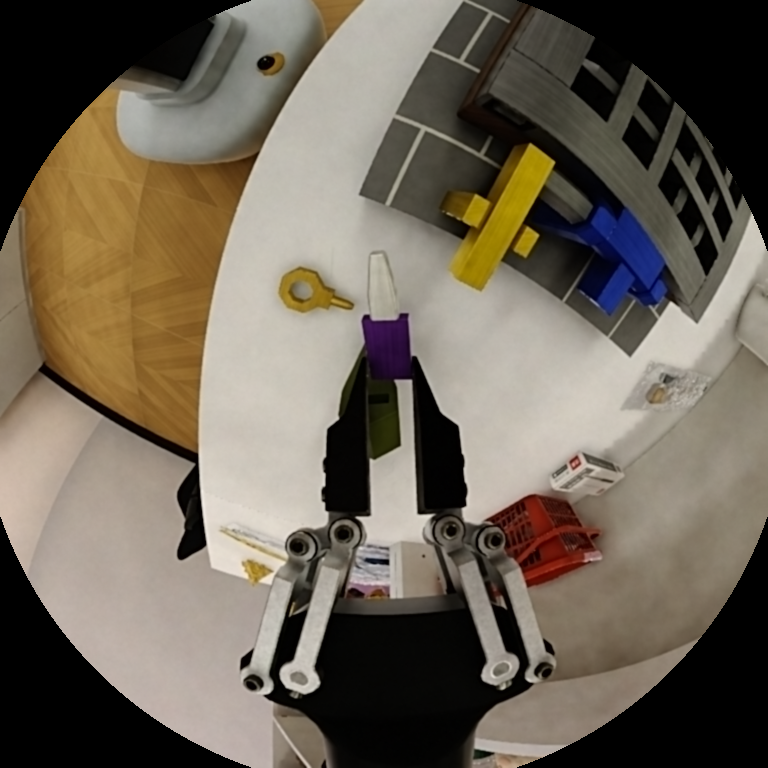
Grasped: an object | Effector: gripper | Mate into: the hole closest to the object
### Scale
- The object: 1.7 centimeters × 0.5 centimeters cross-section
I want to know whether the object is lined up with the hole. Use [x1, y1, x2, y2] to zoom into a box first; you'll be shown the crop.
[280, 210, 520, 450]
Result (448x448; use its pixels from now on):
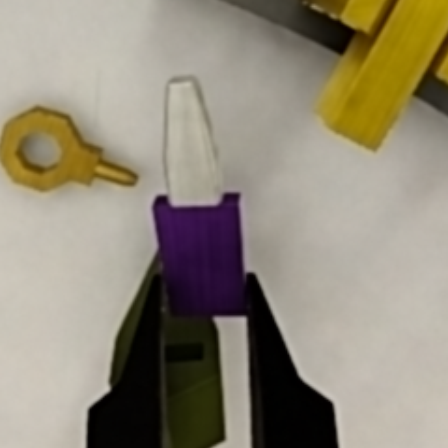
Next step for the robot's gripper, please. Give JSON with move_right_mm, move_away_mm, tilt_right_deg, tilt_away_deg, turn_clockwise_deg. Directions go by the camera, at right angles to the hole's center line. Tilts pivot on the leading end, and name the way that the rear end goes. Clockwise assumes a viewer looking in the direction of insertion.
{"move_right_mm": -11.3, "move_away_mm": 0.2, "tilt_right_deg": 1, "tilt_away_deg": 1, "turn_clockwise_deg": -8}
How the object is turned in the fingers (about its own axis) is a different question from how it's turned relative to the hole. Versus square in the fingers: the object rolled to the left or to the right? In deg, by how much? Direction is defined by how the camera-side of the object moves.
left, 8 deg
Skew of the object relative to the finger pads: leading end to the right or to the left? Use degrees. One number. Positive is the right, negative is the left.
6
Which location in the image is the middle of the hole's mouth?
(165, 353)
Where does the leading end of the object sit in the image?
(209, 310)
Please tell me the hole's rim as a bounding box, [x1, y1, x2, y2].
[126, 342, 203, 365]
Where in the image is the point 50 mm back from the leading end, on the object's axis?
(182, 88)
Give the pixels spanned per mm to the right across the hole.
4.2
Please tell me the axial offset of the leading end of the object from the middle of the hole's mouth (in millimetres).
11.6 mm
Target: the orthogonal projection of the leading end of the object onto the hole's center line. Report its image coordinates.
(158, 316)
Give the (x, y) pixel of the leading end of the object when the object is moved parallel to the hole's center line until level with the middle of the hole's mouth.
(212, 348)
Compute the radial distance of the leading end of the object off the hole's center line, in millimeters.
11.3 mm
